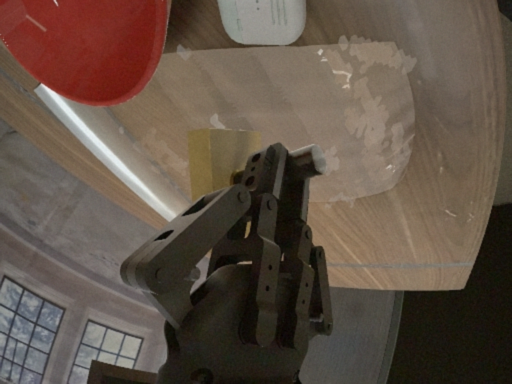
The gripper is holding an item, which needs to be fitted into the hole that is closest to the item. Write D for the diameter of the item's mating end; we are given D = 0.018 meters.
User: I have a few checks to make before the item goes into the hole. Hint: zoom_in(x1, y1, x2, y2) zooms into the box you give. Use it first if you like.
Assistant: zoom_in(220, 120, 350, 250)
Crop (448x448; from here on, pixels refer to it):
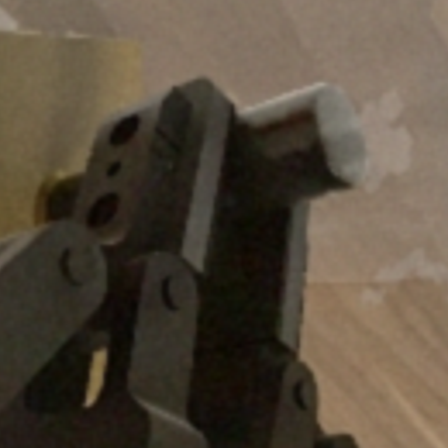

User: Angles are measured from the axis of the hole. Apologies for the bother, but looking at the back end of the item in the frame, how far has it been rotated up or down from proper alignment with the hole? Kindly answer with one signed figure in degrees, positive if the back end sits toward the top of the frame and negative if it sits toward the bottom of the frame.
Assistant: +14.4°

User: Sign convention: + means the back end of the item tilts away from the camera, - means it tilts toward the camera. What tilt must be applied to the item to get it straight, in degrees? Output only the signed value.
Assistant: +11.9

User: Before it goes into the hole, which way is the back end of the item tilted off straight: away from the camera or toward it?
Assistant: The back end is tilted 11.9° toward the camera.
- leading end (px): (75, 219)
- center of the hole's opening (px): (60, 218)
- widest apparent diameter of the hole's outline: 97 px
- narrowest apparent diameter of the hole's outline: 53 px
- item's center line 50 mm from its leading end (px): (284, 152)
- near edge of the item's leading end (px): (44, 221)
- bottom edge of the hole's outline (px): (59, 267)
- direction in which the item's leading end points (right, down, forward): [-0.74, 0.21, 0.63]
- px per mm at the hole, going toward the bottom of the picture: 4.8
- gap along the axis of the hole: 4.0 mm
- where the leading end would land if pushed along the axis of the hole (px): (59, 219)
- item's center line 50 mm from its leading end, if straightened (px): (313, 226)
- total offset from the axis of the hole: 0.3 mm
